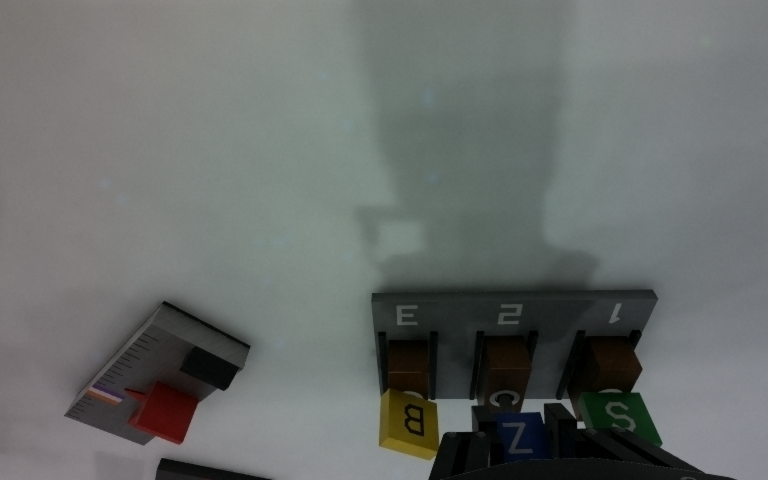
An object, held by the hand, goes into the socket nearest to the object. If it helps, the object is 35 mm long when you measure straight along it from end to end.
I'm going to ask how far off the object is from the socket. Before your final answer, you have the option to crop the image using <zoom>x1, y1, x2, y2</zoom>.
<zoom>450, 370, 550, 470</zoom>
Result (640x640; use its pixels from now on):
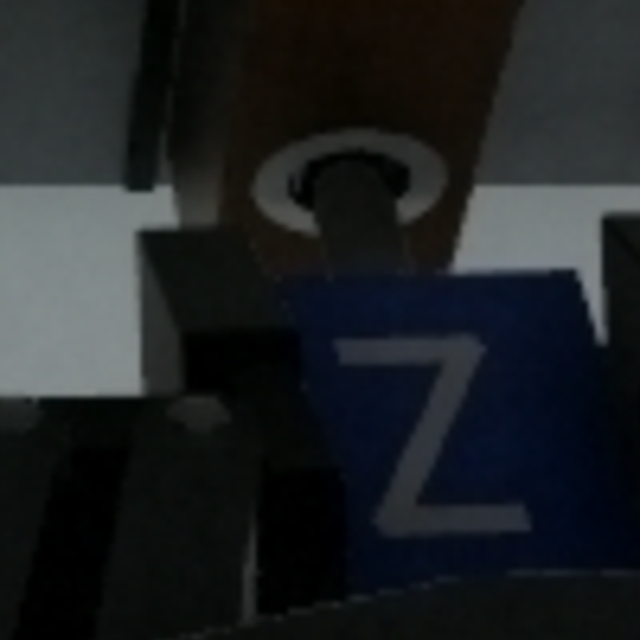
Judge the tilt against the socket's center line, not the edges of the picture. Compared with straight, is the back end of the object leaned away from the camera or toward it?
Toward the camera
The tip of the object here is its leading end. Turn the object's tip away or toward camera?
toward
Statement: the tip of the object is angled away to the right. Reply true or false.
false
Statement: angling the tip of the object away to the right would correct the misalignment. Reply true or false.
true
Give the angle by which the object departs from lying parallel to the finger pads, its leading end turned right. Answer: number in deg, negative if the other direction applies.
0
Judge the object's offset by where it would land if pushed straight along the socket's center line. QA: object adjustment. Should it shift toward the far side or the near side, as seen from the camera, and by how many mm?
Far side, 2.1 mm
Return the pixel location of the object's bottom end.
[345, 176]
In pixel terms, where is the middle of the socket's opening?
[349, 183]
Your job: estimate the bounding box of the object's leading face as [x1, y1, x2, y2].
[310, 154, 381, 198]
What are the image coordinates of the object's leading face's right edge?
[381, 170]
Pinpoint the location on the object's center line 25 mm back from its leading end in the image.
[429, 500]
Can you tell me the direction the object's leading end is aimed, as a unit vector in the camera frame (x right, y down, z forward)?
[0.00, -0.56, 0.83]
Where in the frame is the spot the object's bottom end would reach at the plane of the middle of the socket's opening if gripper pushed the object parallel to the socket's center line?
[344, 168]
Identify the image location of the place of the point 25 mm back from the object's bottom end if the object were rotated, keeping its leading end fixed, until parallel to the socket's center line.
[412, 517]
